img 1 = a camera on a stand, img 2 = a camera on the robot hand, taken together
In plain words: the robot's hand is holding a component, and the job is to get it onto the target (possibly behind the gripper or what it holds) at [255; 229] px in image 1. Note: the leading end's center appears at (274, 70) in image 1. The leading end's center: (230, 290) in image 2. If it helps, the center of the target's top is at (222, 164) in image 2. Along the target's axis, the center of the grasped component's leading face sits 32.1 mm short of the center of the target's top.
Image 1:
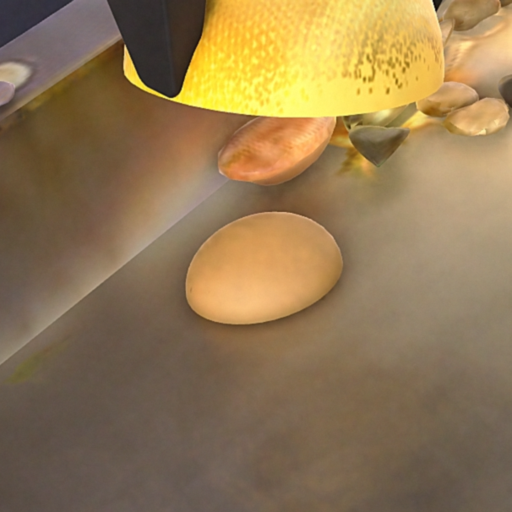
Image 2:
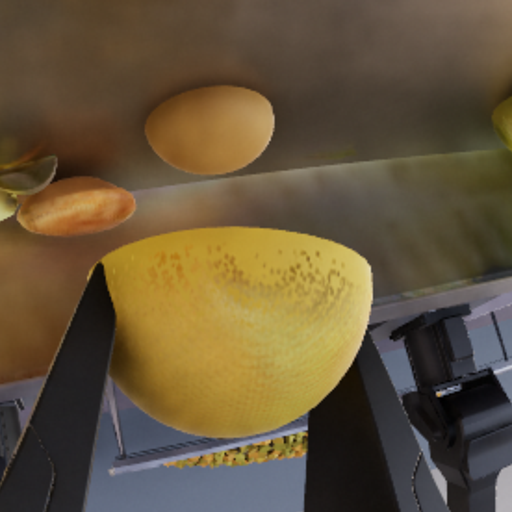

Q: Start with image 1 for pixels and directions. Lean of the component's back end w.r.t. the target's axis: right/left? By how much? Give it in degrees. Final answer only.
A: Right, 11 deg
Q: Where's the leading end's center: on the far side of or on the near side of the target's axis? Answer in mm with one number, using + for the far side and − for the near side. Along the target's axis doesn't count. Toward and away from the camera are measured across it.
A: 2.2
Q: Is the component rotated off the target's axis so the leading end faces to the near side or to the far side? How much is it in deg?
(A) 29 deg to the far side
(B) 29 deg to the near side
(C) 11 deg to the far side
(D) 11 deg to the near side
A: D
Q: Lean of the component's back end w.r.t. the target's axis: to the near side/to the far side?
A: Far side
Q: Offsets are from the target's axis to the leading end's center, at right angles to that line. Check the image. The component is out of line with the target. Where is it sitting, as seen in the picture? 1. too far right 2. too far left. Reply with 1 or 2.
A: 1
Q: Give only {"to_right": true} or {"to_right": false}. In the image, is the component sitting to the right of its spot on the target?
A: {"to_right": true}
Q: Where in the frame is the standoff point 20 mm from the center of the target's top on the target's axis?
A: (240, 142)
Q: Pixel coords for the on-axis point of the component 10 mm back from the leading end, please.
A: (276, 14)
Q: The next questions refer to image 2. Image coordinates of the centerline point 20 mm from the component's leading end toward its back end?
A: (227, 386)
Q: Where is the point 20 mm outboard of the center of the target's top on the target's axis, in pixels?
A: (244, 241)
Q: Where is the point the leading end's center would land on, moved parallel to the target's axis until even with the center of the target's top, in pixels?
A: (196, 157)
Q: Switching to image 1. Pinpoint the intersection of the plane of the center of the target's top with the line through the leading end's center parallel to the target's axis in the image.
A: (295, 216)
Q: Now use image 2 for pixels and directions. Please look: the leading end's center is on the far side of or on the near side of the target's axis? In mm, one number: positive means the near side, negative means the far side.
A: 6.4
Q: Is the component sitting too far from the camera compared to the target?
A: No
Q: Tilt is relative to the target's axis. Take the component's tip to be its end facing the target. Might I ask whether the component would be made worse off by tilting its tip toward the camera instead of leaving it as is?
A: No
